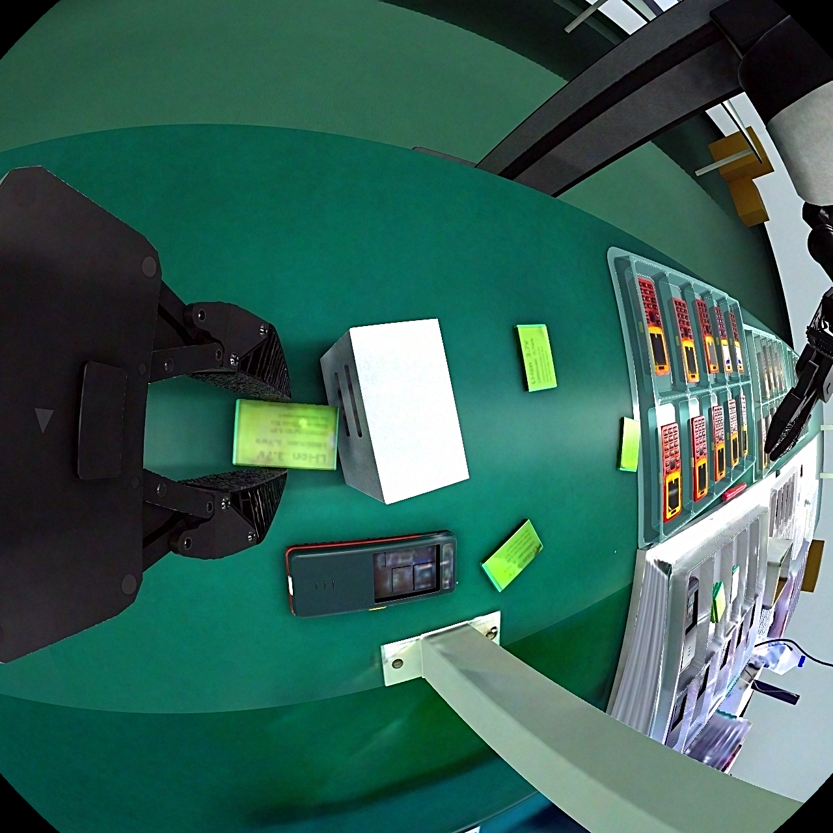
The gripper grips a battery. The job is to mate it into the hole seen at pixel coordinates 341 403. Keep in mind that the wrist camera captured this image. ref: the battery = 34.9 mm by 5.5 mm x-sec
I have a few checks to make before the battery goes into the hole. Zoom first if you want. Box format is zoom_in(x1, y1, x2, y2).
zoom_in(140, 320, 390, 570)
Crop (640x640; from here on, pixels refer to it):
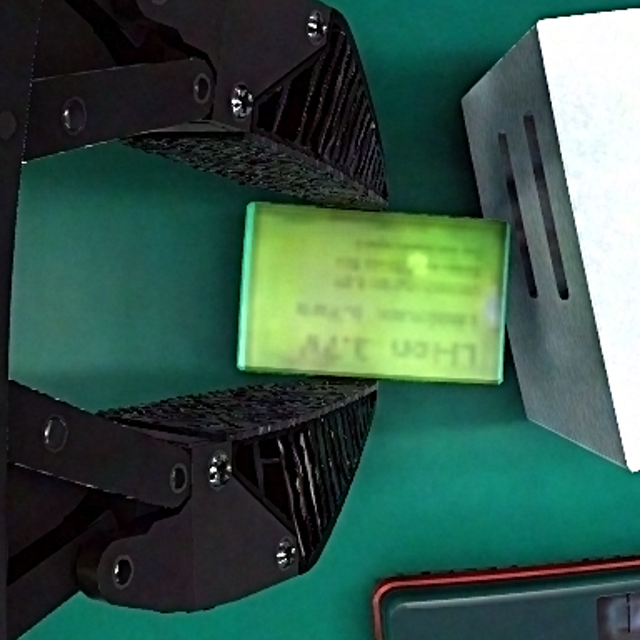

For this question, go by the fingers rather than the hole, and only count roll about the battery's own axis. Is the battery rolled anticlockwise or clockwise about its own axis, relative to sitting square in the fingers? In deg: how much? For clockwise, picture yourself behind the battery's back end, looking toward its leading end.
anticlockwise, 1.1°

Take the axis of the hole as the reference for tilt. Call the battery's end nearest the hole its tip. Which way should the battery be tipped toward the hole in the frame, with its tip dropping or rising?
rising

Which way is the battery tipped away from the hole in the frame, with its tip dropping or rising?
dropping

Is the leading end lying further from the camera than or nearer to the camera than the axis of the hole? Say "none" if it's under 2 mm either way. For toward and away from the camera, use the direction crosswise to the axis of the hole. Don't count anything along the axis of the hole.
none

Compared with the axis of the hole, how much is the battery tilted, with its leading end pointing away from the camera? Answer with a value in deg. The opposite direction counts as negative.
-5.2
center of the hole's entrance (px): (516, 214)
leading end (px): (505, 303)
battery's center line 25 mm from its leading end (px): (387, 295)
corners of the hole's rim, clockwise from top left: (496, 132), (504, 127), (538, 298), (530, 298)
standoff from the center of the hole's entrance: 6.8 mm
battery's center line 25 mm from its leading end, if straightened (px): (391, 329)
